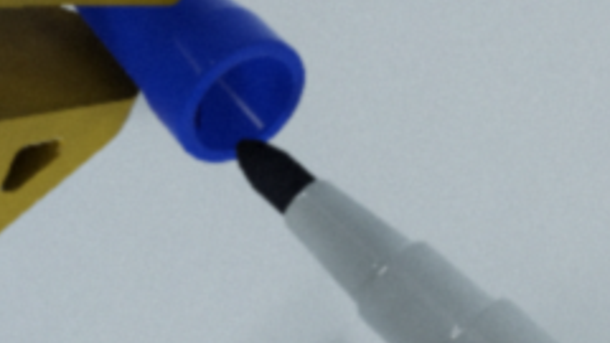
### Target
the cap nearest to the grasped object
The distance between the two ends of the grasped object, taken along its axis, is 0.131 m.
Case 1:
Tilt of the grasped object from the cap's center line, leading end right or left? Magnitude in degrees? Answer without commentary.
left, 5°
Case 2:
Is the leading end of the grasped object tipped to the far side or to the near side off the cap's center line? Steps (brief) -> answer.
If it were straight, the grasped object would be seen about 53° from end-on
It's seen about 67° from end-on
Its back end leans 67 - 53 = 14° to the far side, so its leading end points to the near side
Answer: near side
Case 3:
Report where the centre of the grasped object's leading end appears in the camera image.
[239, 143]
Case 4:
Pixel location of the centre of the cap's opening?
[244, 104]
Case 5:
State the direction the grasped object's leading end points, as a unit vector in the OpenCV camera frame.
[-0.74, -0.64, 0.21]
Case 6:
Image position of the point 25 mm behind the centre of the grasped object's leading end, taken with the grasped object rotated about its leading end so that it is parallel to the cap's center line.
[398, 313]
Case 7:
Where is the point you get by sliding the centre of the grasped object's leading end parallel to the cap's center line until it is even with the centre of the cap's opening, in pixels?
[222, 125]
